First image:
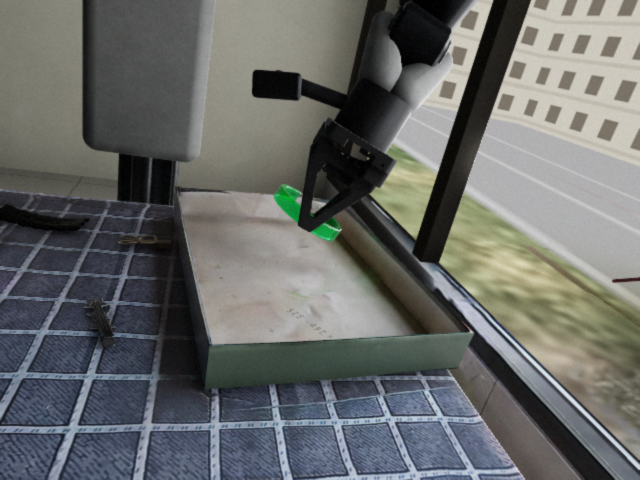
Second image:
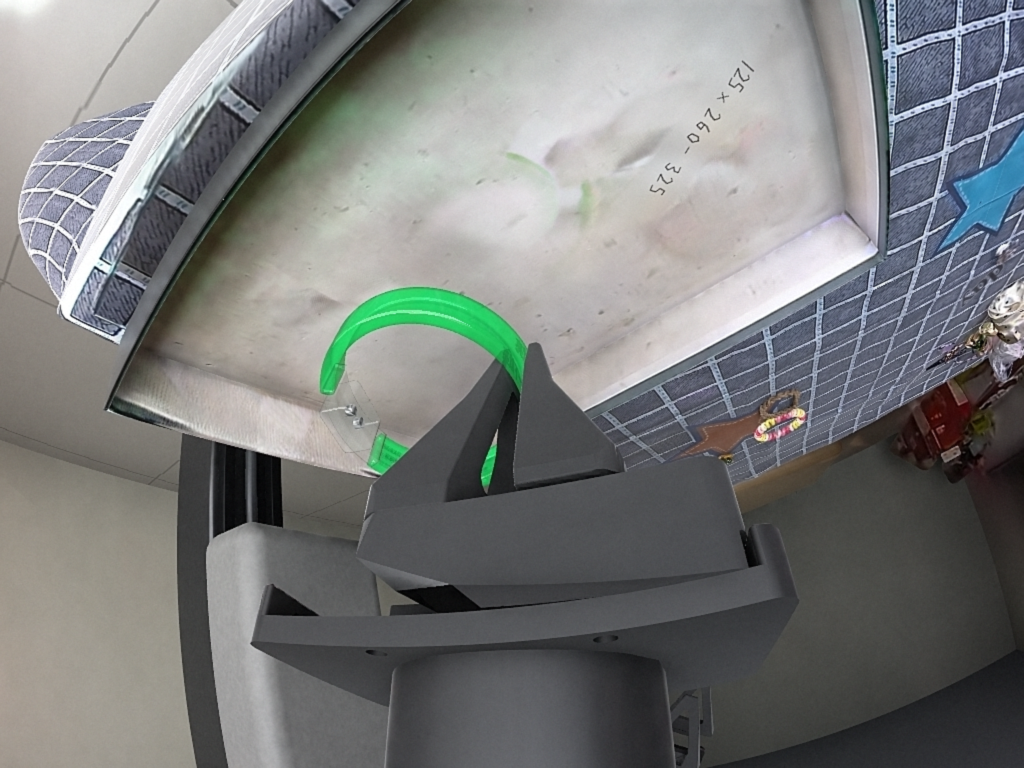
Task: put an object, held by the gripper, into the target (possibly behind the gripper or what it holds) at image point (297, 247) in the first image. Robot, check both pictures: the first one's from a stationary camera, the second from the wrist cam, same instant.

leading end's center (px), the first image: [303, 218]
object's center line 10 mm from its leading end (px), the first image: [309, 210]
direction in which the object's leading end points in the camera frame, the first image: [-0.60, 0.76, 0.23]
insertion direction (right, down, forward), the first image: [-0.21, 0.90, 0.39]
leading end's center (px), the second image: [434, 386]
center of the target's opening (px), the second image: [524, 312]
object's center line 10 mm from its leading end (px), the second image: [429, 405]
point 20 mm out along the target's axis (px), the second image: [538, 359]
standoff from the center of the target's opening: 17.5 mm
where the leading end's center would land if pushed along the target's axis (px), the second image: [427, 345]
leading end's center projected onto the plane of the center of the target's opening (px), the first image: [300, 233]
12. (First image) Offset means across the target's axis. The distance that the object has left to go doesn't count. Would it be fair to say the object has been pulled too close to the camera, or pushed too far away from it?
pushed
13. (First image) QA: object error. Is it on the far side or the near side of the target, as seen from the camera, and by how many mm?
Far side, 37.1 mm
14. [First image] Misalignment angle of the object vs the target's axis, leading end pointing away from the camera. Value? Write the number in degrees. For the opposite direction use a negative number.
-7
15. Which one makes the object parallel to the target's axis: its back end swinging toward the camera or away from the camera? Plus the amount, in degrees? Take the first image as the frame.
7 degrees toward
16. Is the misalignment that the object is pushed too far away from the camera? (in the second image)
Yes
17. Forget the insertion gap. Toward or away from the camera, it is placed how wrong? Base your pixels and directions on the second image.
Too far away from the camera
